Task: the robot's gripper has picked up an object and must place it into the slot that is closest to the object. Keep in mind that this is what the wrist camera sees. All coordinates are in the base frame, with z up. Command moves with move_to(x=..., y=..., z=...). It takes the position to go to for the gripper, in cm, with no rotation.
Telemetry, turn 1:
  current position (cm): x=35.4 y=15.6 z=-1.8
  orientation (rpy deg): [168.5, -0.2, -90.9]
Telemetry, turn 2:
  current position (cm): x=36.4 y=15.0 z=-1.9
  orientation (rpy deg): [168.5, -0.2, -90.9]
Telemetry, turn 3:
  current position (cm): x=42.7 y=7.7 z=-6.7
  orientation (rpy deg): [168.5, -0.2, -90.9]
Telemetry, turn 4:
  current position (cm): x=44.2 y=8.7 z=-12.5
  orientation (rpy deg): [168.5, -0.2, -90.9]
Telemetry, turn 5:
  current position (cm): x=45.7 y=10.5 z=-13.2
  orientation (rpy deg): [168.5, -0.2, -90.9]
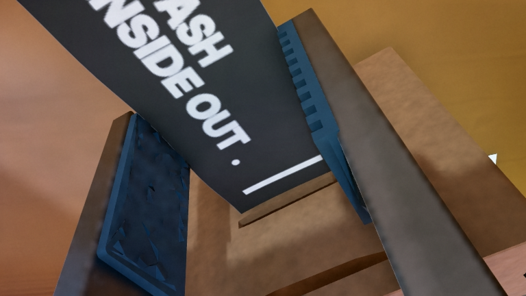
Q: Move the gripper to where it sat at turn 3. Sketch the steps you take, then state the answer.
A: Now at x=45.7 y=10.5 z=-13.2
Move by x=-3.0 y=-2.8 z=6.5
x: 45.7 - 3.0 = 42.7
y: 10.5 - 2.8 = 7.7
z: -13.2 + 6.5 = -6.7
So: move_to(x=42.7, y=7.7, z=-6.7)
